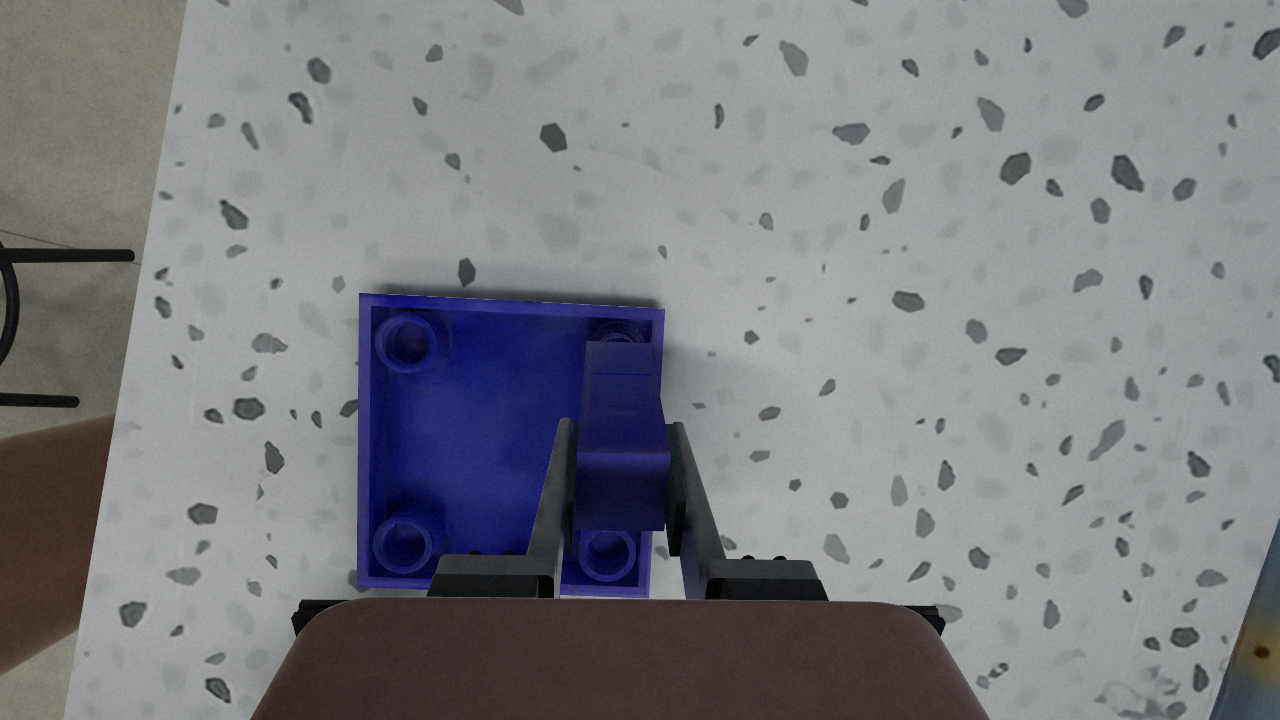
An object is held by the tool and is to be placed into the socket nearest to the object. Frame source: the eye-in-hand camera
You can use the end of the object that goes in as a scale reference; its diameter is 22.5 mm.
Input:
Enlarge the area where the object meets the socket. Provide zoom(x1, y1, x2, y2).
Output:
zoom(540, 300, 690, 450)
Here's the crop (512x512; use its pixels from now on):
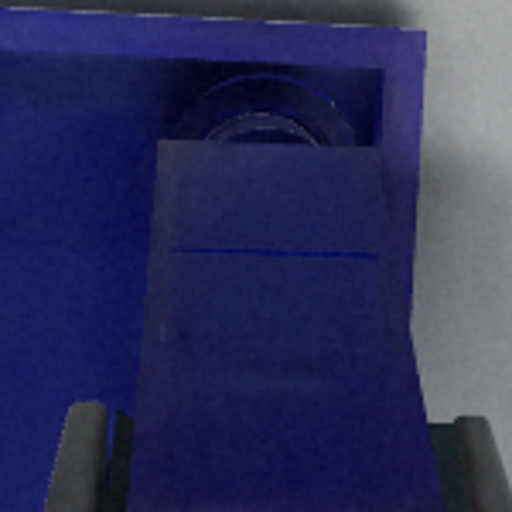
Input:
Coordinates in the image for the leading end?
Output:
(259, 175)
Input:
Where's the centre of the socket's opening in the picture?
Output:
(261, 181)
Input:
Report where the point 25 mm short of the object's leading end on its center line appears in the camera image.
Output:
(262, 240)
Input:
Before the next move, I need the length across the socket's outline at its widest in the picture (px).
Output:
159 px
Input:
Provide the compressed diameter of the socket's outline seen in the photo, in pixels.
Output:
155 px
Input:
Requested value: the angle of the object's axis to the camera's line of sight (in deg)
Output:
21°
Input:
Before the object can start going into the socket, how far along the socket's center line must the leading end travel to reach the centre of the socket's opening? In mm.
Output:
Can't tell exactly from nearly end-on: about 0 to 22 mm. A look from the side would help.
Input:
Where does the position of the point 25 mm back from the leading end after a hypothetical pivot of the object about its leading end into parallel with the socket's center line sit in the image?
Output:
(256, 190)
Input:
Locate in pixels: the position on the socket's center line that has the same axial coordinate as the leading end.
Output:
(260, 189)
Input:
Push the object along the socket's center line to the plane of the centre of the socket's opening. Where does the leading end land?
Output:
(261, 167)
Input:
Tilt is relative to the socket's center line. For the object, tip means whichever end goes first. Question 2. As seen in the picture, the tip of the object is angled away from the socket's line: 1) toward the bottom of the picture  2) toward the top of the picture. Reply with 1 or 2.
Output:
2
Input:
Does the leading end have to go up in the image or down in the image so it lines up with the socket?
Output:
Down
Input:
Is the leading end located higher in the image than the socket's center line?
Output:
Yes
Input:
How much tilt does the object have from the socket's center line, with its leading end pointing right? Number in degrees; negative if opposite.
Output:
-2
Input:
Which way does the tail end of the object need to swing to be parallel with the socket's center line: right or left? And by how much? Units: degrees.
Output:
Left, 2°
